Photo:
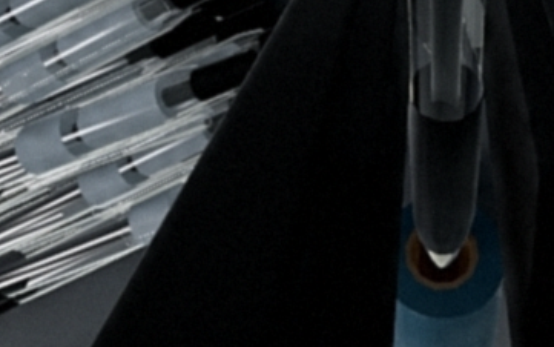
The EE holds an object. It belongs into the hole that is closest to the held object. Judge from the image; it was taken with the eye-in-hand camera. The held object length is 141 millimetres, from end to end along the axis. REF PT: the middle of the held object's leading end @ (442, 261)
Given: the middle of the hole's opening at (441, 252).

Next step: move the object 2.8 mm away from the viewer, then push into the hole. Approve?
Not yet. Tilt the object's rear end 6.0 degrees away from the viewer, pivoting on its leading end. Then make that move, and guide it straight in.
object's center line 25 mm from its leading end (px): (443, 200)
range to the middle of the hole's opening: 14.5 cm
